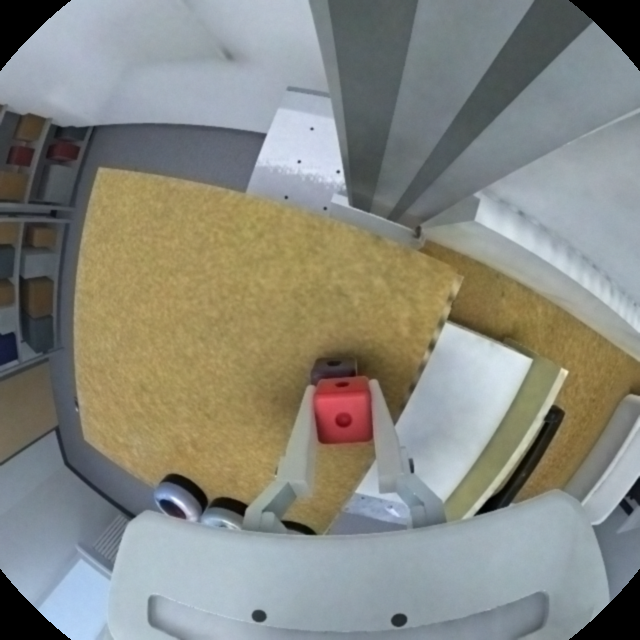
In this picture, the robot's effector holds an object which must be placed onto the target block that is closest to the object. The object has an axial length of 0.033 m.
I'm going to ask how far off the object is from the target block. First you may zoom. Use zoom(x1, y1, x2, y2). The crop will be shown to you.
zoom(280, 340, 410, 470)
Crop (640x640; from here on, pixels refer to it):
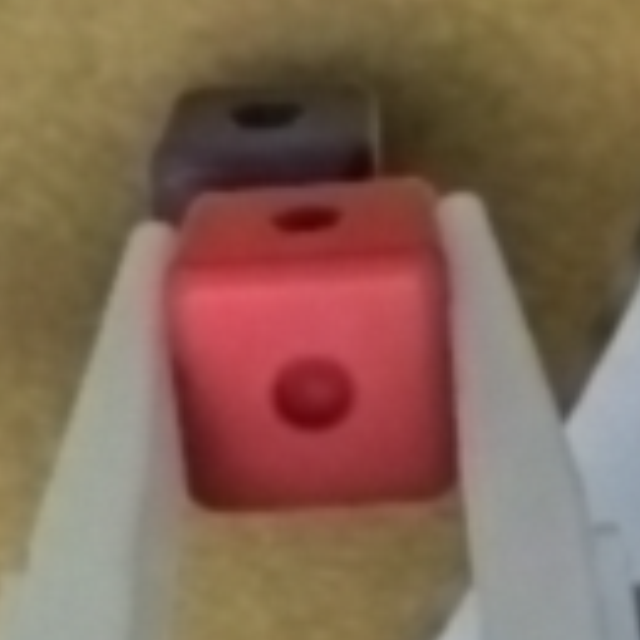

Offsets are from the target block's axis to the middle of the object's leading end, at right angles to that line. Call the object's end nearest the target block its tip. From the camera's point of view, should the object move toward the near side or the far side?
Toward the far side.

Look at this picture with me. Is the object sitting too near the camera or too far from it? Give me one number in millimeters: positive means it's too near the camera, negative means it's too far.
+3.8 mm

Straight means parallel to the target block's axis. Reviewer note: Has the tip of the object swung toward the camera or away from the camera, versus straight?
The tip has swung 7° away from the camera.

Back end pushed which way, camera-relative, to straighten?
Away from the camera.

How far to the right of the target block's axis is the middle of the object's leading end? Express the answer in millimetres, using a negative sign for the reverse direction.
8.6

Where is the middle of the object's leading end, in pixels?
(320, 294)

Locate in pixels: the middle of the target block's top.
(265, 259)

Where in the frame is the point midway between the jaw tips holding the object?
(312, 256)

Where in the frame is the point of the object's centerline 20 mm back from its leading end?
(316, 351)

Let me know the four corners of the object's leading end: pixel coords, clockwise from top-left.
(192, 191), (430, 173), (444, 389), (216, 405)

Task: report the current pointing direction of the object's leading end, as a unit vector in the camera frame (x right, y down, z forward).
[0.11, -0.08, 0.99]

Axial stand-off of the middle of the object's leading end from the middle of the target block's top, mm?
15.8 mm

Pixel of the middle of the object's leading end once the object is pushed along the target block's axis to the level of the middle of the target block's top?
(325, 244)
